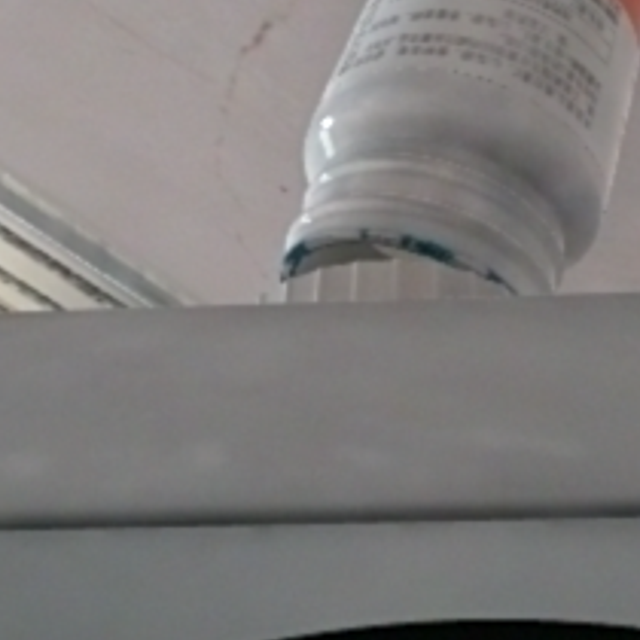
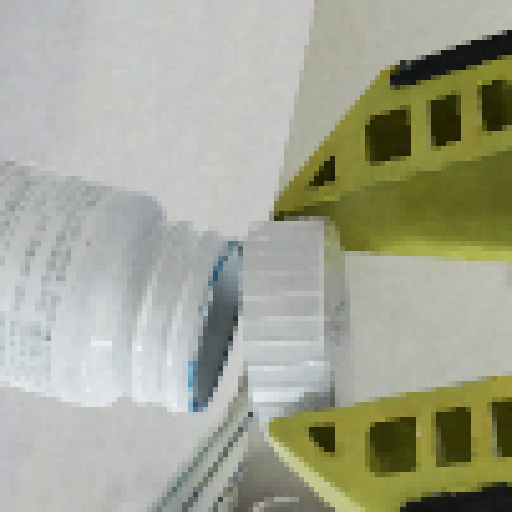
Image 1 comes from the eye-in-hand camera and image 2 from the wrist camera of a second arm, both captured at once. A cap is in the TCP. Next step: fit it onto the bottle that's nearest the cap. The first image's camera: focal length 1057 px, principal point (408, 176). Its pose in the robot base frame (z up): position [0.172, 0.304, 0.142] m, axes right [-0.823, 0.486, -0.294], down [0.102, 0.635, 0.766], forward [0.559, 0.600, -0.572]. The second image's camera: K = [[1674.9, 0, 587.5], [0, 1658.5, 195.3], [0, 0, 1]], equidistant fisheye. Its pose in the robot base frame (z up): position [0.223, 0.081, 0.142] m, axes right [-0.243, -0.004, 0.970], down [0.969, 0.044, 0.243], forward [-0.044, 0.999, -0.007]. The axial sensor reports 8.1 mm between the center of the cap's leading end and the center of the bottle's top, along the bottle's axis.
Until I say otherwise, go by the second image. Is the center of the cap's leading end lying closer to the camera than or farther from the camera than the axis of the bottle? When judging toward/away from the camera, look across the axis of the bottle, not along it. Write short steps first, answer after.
The second image: leading end at (261, 330), bottle at (220, 326)
The first image: leading end at (392, 366), bottle at (406, 316)
Let g be the gap along the axis, d the offset away from the second image's camera, and s the offset downward in the second image
s ≈ -1.3 mm
In the second image it looks 7.7 mm out along the axis: 0.98 g + 0.2 d = 7.7
In the first image it looks 0.4 mm across the axis (right is positive): 0.58 d - 0.82 s = 0.4
Solving: g = 8.1 mm, d = -1.1 mm
So: closer

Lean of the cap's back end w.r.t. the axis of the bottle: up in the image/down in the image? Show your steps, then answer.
Leading end at (261, 330)
10 mm back along its center line: (312, 327)
If it were straight, that would be at (310, 343)
The difference has a component of 16.4 px up in the image
At about 5.18 px/mm, that's 16.4 / 5.18 = 3.2 mm
Its back end leans asin(3.2 / 10) = 19° that way, so its leading end points down in the image
So: up
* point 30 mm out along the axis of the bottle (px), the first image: (328, 536)
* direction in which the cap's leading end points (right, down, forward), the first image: [0.01, -0.71, 0.70]
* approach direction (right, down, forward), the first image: [0.29, -0.77, 0.57]
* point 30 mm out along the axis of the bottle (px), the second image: (369, 365)
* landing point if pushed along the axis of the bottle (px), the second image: (221, 320)
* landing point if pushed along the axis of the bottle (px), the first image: (411, 312)

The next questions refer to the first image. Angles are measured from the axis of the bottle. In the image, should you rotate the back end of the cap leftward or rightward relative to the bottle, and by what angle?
Leftward, 15°

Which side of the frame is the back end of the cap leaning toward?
Right
